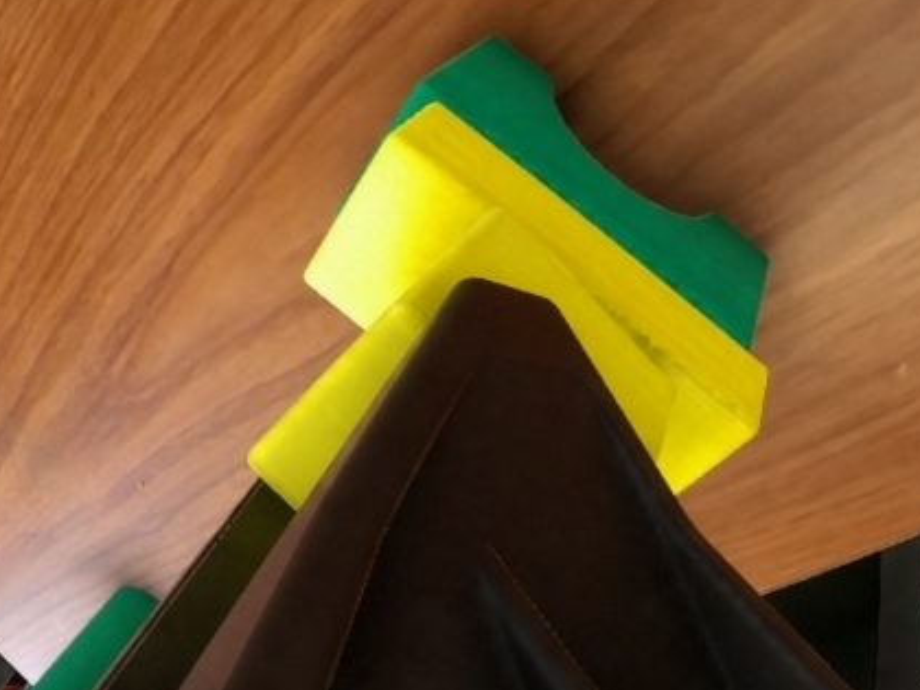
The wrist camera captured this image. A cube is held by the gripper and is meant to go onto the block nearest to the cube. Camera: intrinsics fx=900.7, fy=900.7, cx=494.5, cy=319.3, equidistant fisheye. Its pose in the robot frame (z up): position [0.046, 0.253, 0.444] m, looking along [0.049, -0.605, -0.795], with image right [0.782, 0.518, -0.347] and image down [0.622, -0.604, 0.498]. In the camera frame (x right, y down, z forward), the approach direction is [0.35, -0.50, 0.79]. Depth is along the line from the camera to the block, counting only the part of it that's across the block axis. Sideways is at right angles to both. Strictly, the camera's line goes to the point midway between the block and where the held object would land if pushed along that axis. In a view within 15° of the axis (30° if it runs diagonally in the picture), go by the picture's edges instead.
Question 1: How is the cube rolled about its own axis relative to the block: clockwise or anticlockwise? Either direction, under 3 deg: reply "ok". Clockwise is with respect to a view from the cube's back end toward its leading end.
Clockwise

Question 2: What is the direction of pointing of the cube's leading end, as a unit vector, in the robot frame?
[0.03, -0.09, -1.00]

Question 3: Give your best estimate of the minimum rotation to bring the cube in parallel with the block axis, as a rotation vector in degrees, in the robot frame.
[5, 2, 0]

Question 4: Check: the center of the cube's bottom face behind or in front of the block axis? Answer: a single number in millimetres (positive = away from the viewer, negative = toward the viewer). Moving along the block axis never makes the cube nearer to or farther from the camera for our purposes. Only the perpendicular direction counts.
-5

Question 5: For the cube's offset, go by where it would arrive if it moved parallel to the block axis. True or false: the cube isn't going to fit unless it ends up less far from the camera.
False

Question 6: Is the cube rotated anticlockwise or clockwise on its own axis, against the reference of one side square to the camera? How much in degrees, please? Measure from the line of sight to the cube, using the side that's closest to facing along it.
15 deg clockwise

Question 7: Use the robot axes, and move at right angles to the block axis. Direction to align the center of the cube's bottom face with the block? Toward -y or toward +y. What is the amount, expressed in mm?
5 mm -y

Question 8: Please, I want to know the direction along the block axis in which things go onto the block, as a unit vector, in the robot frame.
[0.00, 0.00, -1.00]

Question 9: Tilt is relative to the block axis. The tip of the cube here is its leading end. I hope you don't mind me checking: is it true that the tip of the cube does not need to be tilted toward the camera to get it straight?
No

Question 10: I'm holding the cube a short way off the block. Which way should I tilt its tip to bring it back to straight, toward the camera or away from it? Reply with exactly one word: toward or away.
toward
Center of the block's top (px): [517, 353]
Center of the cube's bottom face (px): [512, 365]
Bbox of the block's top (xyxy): [296, 130, 762, 538]
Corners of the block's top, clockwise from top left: [387, 130], [762, 433], [625, 538], [296, 280]
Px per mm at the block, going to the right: 7.6
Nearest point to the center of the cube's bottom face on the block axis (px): [495, 389]
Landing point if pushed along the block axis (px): [534, 330]
